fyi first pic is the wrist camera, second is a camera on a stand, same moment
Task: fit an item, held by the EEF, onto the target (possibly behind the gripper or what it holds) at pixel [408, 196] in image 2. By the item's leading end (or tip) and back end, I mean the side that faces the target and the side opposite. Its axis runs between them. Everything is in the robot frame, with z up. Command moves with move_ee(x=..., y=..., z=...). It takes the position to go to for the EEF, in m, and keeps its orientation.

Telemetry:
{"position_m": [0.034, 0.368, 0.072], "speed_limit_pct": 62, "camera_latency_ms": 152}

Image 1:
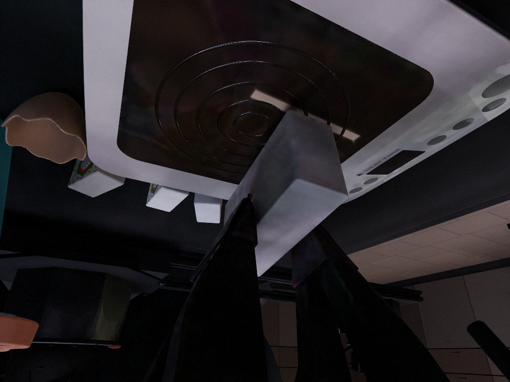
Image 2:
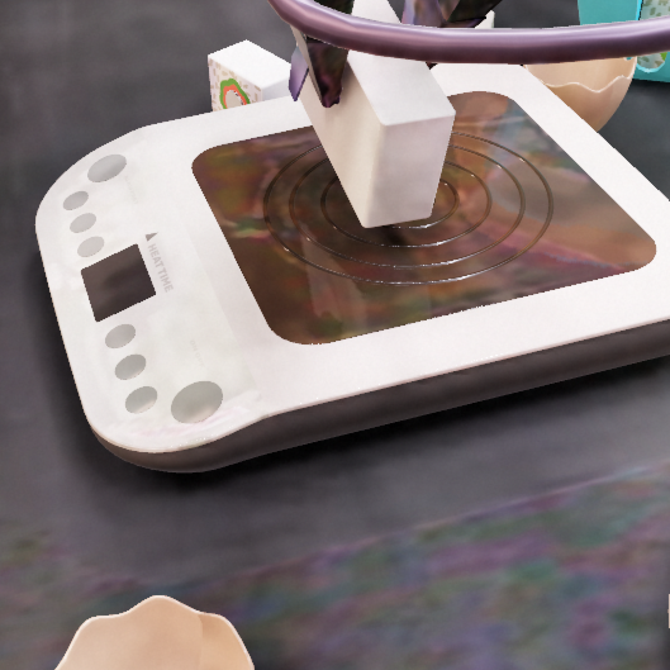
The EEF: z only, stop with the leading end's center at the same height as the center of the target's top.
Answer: move_ee(x=0.034, y=0.368, z=0.054)
